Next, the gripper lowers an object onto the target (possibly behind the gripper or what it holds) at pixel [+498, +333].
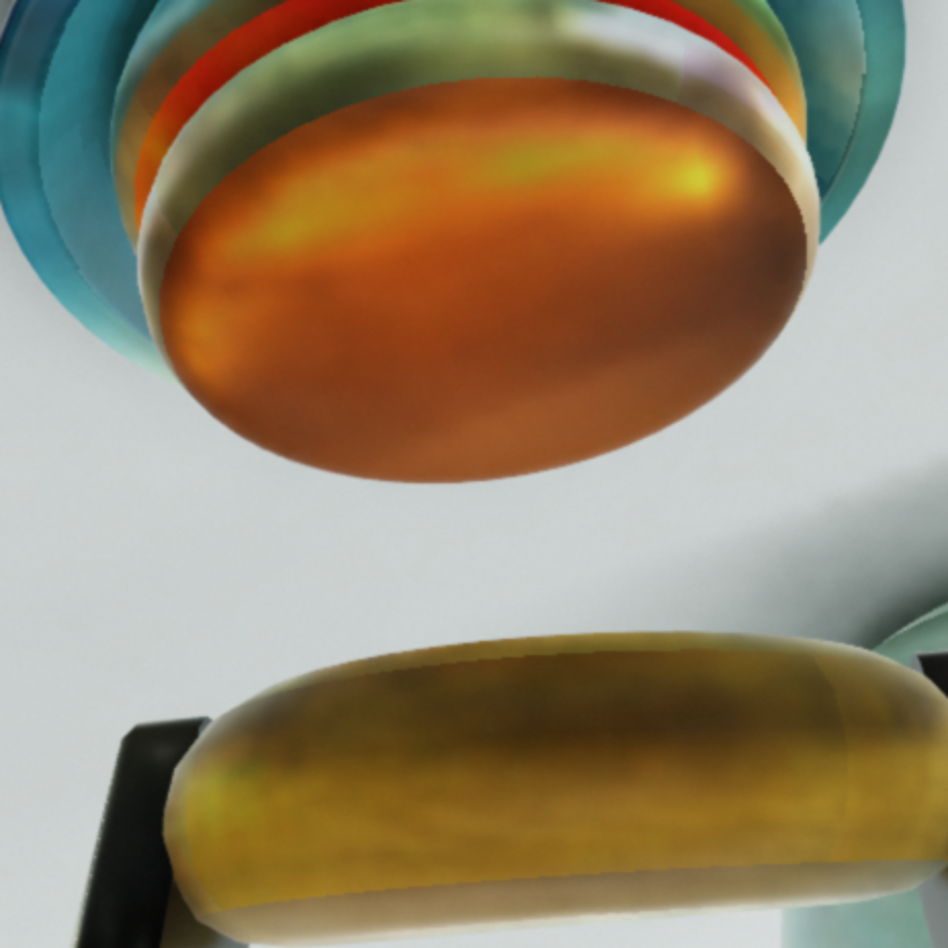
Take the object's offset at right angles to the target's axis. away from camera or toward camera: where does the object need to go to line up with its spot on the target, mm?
away from camera, 1.6 mm
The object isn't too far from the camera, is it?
No, it isn't.
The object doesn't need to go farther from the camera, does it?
Yes, it does.
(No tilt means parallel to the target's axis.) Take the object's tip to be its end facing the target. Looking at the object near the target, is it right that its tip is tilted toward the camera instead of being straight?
Yes
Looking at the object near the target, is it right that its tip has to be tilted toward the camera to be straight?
No
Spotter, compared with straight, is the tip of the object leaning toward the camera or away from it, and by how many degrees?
Toward the camera, 13.3°
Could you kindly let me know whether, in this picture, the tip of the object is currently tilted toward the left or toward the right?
The tip is tilted toward the right.
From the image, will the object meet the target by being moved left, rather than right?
Yes
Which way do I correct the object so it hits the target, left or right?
left
